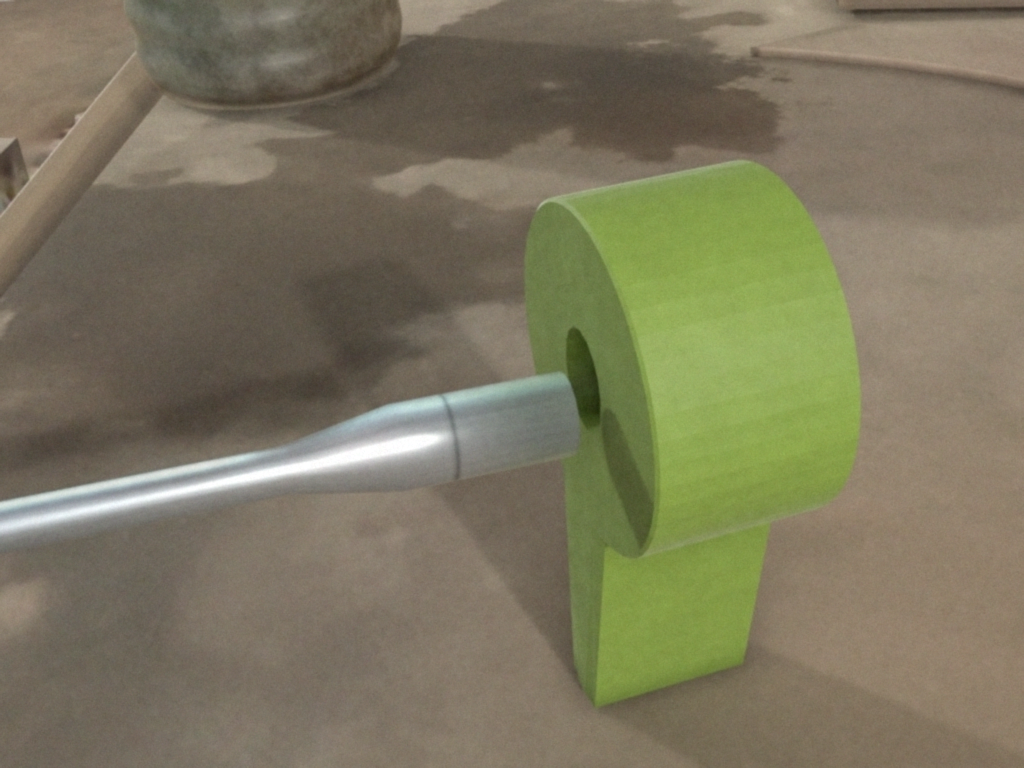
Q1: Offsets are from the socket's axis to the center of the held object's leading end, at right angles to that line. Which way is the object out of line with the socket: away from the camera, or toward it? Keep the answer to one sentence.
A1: It is out of line toward the camera.
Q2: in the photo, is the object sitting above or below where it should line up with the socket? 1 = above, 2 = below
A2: 2
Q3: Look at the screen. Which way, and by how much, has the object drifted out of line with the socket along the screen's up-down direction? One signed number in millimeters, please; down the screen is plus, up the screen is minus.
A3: +4.9 mm
